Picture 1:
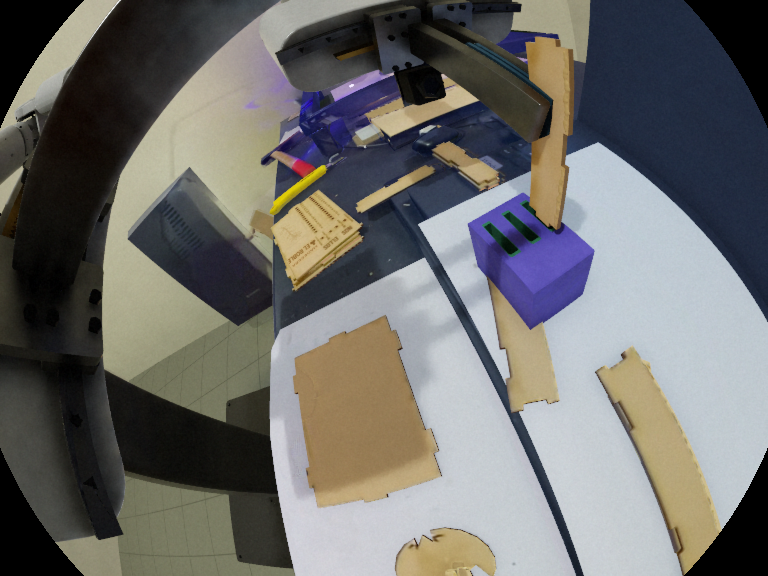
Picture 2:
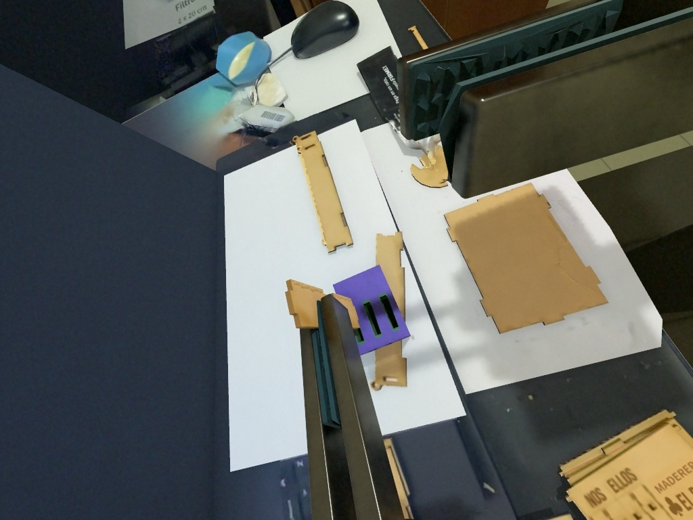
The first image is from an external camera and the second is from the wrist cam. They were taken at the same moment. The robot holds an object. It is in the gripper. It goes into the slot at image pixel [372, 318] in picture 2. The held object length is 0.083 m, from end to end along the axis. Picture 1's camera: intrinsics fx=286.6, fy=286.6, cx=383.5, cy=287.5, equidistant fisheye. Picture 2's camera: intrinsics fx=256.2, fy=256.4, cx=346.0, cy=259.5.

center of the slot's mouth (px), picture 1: (519, 226)
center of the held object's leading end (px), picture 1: (543, 220)
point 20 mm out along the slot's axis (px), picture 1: (517, 194)
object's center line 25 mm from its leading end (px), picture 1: (548, 176)
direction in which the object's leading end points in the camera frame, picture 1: [0.28, 0.60, 0.75]
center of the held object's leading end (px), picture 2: (354, 313)
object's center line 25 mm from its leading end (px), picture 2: (341, 311)
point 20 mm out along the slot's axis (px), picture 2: (367, 315)
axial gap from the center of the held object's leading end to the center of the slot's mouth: 0.32 cm
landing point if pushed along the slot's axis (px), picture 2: (355, 314)
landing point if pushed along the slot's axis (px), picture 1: (543, 225)
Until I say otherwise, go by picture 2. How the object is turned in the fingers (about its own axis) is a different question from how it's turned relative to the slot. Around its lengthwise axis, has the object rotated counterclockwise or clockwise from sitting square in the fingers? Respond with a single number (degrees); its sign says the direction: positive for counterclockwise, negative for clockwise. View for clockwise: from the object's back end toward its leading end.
-4
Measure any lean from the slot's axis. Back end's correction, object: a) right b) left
a
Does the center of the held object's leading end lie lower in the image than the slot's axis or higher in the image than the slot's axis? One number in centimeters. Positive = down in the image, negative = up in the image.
-0.32
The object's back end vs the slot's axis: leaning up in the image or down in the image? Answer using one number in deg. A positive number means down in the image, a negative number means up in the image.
2
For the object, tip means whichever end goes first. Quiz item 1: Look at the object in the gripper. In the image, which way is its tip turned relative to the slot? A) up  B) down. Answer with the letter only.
A
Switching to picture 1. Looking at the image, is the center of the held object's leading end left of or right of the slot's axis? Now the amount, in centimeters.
1.23 cm right
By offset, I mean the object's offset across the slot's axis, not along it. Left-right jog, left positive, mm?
12.3 mm
